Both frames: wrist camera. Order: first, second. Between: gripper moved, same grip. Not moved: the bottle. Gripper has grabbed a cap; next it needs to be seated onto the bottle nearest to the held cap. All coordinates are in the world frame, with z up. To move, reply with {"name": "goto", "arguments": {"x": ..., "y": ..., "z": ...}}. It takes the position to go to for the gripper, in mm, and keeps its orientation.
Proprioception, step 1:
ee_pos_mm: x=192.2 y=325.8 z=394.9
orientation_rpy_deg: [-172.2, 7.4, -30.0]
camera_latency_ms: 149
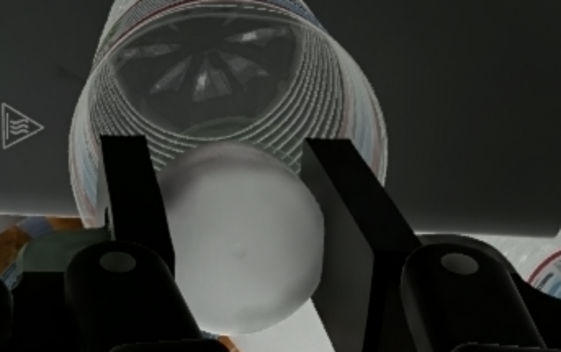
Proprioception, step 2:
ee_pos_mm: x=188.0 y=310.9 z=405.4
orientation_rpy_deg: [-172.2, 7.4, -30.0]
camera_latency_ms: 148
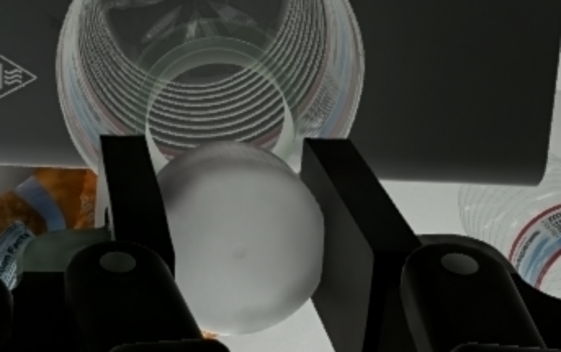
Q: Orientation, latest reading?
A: [-172.2, 7.4, -30.0]
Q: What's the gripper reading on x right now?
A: 188.0 mm
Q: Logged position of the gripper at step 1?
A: x=192.2 y=325.8 z=394.9
